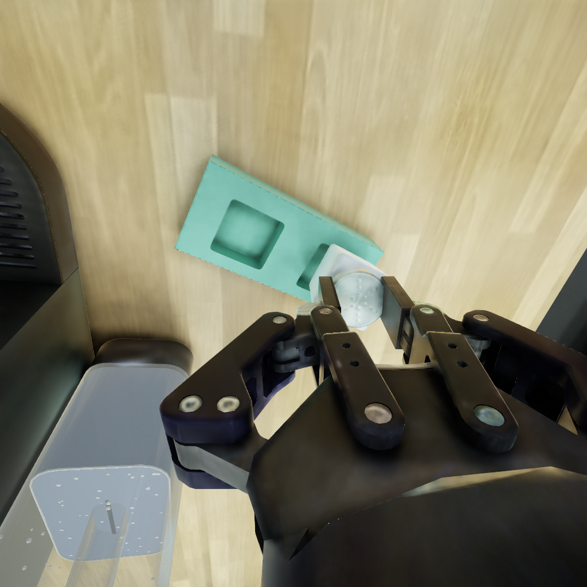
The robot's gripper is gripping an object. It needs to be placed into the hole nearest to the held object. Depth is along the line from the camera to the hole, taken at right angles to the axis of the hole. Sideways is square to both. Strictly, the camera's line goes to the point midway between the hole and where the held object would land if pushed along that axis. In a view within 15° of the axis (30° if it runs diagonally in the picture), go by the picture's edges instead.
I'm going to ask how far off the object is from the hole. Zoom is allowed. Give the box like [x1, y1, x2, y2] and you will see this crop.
[250, 180, 480, 410]
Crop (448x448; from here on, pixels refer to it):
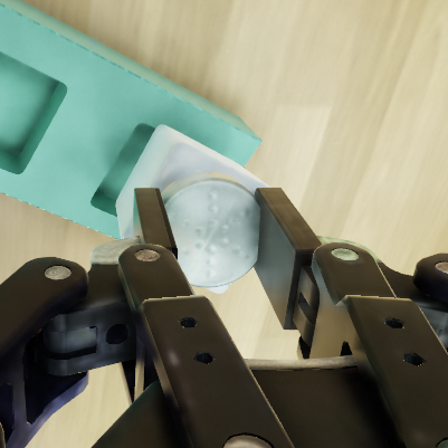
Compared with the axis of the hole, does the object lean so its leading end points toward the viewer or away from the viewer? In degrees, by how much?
19° away
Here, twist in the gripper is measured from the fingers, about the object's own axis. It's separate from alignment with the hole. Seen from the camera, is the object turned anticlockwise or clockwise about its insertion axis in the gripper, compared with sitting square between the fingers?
Clockwise
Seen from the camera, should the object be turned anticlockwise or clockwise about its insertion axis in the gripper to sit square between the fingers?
Anticlockwise
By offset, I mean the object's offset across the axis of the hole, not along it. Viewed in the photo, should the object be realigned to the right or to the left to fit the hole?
Left
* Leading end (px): (177, 186)
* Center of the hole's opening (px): (155, 183)
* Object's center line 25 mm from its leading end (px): (187, 201)
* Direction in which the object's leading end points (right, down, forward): [0.01, -0.25, 0.97]
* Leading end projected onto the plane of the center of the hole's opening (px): (170, 173)
